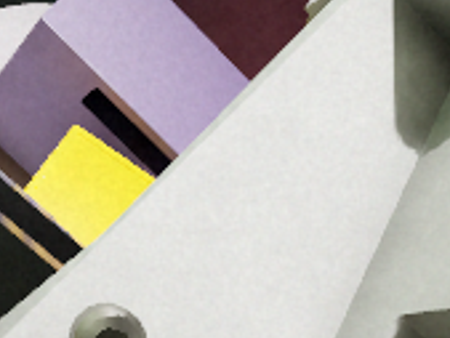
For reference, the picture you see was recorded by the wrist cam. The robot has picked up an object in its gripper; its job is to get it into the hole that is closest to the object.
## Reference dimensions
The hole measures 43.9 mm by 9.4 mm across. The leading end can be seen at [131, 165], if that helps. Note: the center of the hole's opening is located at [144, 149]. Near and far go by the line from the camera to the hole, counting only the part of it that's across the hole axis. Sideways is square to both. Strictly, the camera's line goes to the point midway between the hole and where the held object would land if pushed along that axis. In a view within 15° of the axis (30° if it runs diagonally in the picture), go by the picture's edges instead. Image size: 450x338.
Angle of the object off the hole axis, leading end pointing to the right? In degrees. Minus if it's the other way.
-3
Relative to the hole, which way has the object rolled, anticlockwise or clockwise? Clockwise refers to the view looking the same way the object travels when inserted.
Anticlockwise
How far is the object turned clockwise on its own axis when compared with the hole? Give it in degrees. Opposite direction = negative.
-12
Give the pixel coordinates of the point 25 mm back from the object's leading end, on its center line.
[87, 230]
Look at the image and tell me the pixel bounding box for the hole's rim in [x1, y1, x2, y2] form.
[80, 85, 209, 207]
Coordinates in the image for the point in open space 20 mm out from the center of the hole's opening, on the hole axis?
[108, 195]
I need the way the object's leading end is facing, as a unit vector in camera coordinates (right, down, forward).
[0.50, -0.71, 0.50]
